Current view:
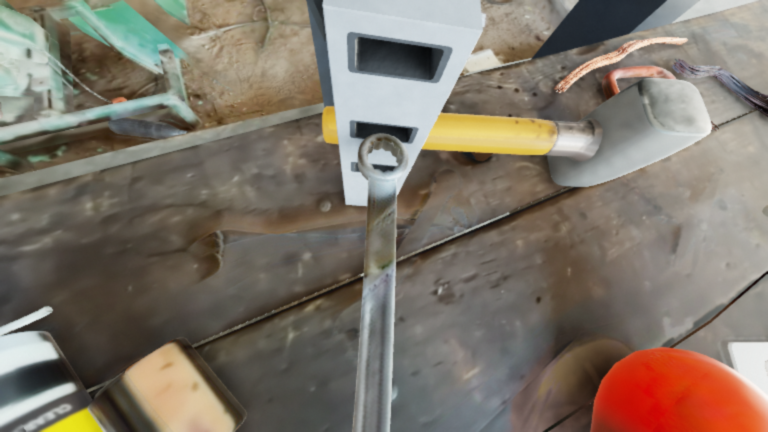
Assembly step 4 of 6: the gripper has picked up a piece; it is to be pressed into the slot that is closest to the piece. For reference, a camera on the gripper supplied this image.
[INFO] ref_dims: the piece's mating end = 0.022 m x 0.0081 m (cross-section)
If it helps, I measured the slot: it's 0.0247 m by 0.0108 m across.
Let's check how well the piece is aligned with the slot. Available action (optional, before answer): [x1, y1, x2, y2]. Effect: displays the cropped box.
[270, 50, 480, 260]
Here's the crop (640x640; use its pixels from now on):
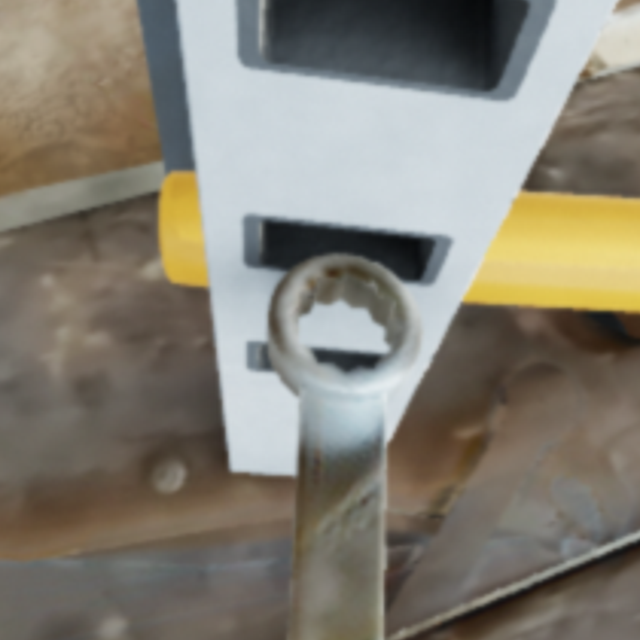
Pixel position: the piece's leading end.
x=344, y=268
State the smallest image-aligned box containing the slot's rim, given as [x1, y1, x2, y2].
[258, 219, 437, 281]
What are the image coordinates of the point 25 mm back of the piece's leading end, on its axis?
x=335, y=424
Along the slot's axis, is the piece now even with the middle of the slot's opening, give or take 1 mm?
yes
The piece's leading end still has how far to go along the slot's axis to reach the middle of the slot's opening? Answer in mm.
0 mm
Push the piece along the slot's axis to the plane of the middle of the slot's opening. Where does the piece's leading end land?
x=344, y=266
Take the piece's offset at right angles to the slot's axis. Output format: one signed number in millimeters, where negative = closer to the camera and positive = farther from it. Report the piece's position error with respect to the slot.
4
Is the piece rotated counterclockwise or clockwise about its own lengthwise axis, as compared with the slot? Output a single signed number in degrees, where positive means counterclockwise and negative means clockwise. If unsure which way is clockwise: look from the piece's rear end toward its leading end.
-1
